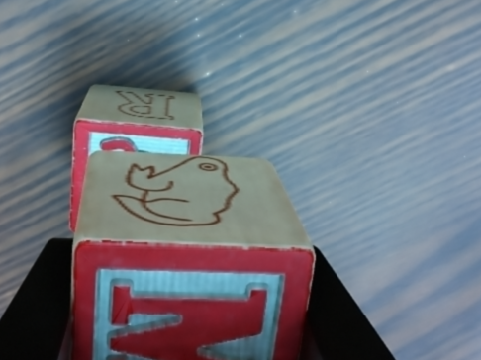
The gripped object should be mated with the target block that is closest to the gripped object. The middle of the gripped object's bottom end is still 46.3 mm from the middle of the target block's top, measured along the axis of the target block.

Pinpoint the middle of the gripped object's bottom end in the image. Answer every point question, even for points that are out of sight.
(174, 235)

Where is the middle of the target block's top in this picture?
(134, 183)

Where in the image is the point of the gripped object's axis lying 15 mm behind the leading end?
(180, 284)

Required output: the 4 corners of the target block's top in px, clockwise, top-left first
(72, 117), (204, 128), (192, 244), (68, 235)

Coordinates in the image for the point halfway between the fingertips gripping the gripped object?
(167, 260)

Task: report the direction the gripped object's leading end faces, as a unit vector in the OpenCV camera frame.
[-0.09, -0.34, 0.93]

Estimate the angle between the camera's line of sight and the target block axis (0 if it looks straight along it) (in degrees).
24

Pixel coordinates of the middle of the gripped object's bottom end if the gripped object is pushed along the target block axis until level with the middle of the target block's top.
(177, 141)

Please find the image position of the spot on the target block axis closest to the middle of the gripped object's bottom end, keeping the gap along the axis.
(117, 290)

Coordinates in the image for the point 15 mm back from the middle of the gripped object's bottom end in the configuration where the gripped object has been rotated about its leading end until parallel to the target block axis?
(173, 283)

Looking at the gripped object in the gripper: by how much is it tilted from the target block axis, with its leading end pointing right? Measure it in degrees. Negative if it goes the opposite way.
-4

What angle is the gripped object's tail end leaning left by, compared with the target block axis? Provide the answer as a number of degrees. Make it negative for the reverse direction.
-4

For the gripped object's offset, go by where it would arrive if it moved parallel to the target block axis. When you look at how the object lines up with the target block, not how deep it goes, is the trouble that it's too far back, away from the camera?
No

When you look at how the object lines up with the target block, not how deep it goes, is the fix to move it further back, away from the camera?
Yes

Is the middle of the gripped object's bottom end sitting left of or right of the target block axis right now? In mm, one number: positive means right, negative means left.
8.9

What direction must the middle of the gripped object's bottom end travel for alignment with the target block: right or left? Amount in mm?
8.9 mm left
